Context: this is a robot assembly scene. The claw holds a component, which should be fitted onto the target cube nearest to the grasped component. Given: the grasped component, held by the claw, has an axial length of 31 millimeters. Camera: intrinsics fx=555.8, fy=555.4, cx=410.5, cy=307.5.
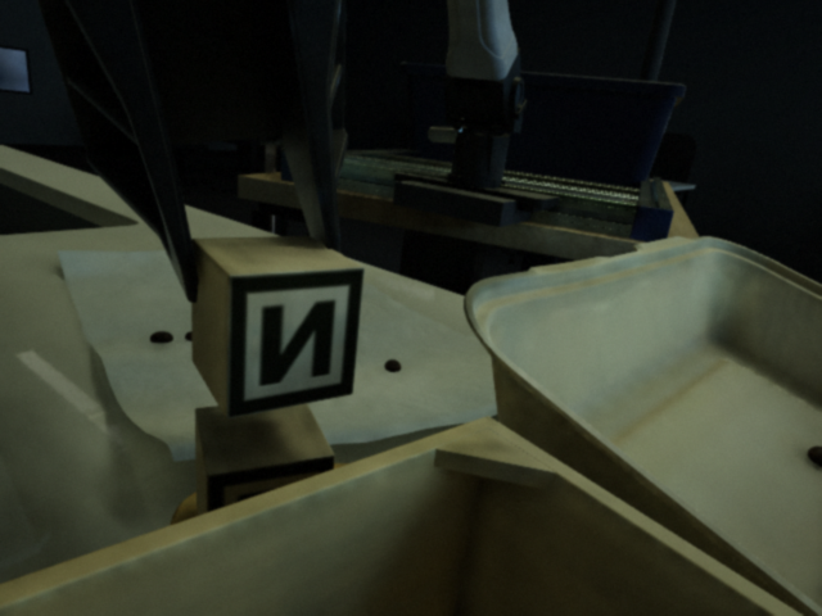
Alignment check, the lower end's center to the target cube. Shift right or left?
Left

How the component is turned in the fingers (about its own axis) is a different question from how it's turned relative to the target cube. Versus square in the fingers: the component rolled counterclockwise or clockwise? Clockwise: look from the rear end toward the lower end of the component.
Counterclockwise

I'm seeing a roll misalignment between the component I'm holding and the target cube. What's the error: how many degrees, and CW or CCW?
8.4° CCW

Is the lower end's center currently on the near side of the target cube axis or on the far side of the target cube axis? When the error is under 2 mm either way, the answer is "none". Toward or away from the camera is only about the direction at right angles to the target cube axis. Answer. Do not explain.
Near side

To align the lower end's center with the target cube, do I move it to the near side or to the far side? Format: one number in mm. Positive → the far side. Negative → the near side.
2.6

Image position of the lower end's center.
(270, 378)

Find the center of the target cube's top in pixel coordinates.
(262, 429)

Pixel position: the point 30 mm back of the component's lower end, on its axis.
(274, 255)

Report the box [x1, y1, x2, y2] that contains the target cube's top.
[194, 395, 336, 473]

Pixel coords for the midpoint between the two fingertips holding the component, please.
(271, 270)

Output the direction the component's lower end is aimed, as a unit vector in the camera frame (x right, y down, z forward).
[-0.11, 0.94, 0.33]

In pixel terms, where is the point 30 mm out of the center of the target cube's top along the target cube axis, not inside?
(265, 317)

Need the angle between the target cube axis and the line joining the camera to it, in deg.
58.1°

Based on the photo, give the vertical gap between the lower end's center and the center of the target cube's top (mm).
15.6 mm

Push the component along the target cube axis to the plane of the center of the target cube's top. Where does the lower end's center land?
(268, 435)

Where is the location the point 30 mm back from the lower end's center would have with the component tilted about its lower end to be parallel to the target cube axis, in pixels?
(274, 255)
